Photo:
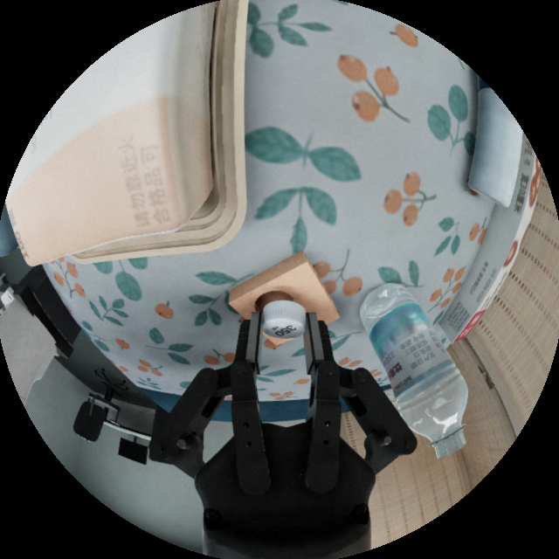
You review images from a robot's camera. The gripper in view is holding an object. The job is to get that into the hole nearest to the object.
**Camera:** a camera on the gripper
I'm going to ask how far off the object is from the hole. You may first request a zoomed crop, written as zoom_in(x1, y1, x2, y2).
zoom_in(240, 260, 340, 360)
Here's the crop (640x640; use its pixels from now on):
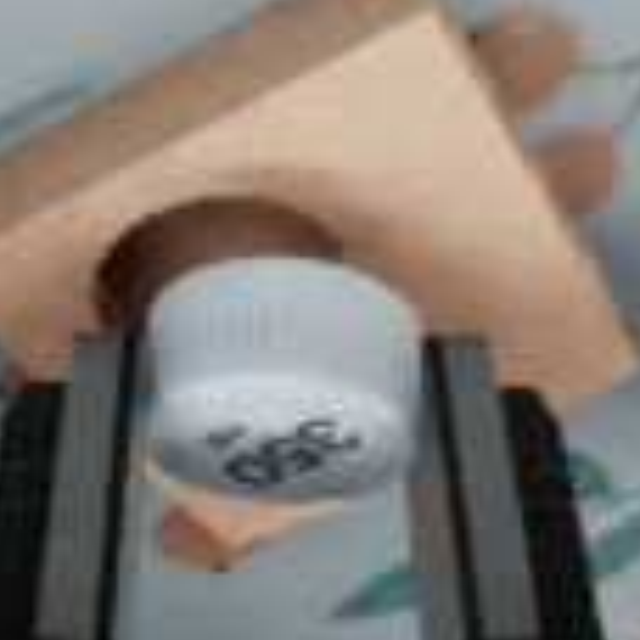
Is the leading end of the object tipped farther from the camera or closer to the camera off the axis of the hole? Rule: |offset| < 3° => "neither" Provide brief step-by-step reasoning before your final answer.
If it were straight, the object would be seen about 47° from end-on
It's seen about 59° from end-on
Its back end leans 59 - 47 = 12° farther from the camera, so its leading end points closer to the camera
Answer: closer
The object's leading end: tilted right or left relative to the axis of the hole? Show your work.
Leading end at (284, 332)
10 mm back along its center line: (279, 413)
If it were straight, that would be at (294, 402)
The difference has a component of 15.9 px left
At about 9.62 px/mm, that's 15.9 / 9.62 = 1.7 mm
Its back end leans asin(1.7 / 10) = 10° that way, so its leading end points right
Answer: right
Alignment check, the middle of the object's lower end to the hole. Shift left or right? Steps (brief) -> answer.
Leading end at (284, 332), hole at (222, 295)
Gap along the axis ≈ 15.9 mm
Pushed straight in, it lands at (270, 234)
Its miss has a component of 54.4 px right
Scale that way ≈ 8.3 px/mm
Offset = 54.4 / 8.3 = 6.6 mm
Answer: left
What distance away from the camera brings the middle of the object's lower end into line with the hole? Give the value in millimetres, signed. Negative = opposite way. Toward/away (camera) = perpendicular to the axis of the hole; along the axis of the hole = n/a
9.2
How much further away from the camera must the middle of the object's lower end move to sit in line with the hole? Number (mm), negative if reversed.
9.2
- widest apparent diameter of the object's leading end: 272 px
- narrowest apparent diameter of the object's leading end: 141 px
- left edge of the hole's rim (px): (93, 309)
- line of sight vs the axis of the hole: 45°
